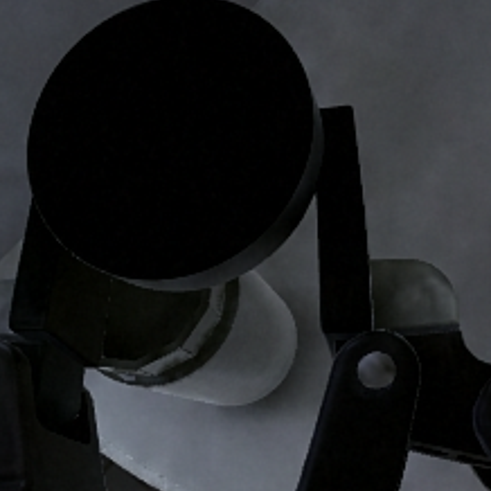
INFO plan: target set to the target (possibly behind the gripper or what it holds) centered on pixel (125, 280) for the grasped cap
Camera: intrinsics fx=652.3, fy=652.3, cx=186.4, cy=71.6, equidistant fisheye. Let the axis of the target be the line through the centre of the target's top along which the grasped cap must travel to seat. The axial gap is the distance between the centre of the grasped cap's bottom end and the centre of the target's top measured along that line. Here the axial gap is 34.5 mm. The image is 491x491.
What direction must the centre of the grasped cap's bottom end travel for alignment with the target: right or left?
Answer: Left

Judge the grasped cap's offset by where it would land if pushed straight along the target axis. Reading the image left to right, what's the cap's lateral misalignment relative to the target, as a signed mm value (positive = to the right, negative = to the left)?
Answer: +24.7 mm

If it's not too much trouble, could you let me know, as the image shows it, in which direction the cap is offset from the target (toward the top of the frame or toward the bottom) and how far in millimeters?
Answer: Toward the top of the frame, 10.7 mm

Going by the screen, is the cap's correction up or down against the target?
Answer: The correction is down on the screen.

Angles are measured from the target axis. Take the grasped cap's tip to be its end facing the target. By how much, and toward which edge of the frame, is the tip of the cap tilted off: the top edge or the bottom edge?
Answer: 5° toward the top edge

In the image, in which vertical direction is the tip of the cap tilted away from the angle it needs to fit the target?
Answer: Up
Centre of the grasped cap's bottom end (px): (183, 151)
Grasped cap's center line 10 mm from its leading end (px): (162, 128)
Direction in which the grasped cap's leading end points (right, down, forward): [0.31, 0.45, 0.84]
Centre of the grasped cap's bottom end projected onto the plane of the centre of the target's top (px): (237, 220)
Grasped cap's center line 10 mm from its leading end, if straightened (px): (162, 123)
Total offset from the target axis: 26.9 mm
